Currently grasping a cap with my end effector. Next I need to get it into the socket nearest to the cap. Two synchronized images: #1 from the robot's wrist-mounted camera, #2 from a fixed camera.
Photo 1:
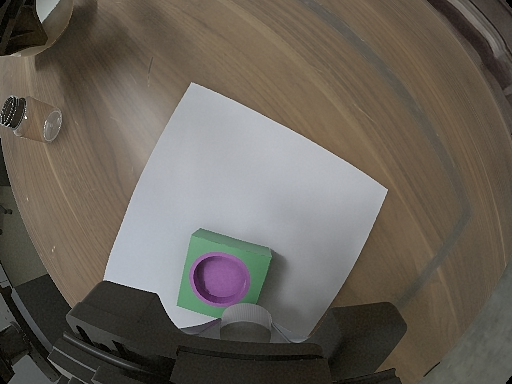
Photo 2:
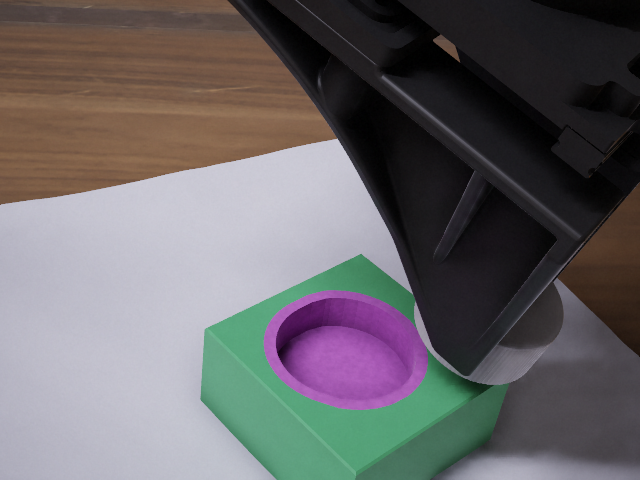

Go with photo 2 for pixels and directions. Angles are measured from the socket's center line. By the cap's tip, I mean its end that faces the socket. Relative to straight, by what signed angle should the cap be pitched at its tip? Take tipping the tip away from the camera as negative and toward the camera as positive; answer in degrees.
+8°

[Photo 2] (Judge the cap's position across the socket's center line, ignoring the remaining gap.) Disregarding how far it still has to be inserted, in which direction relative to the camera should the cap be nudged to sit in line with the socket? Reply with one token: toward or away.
toward

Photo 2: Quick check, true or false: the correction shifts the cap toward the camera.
True

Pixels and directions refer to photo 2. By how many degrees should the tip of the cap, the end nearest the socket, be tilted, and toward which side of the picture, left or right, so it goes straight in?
14° to the right

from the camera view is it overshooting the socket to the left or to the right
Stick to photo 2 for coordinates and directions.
to the right

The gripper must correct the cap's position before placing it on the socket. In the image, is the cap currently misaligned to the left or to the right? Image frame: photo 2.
To the right
